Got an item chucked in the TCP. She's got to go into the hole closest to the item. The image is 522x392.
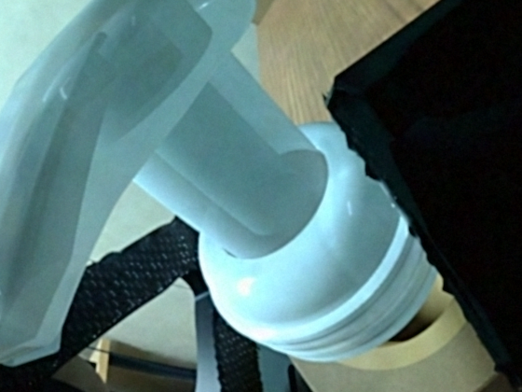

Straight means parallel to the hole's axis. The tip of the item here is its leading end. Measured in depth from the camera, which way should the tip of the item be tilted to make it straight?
Away from the camera
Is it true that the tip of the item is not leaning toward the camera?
No
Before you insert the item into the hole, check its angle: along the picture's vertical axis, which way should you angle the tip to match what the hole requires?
Up
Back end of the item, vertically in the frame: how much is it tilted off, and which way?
15°, up
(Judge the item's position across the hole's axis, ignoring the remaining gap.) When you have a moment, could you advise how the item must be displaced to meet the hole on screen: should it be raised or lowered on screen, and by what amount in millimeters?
Raised, 1.1 mm
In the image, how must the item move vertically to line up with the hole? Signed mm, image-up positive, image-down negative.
+1.1 mm
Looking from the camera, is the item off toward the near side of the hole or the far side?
Near side
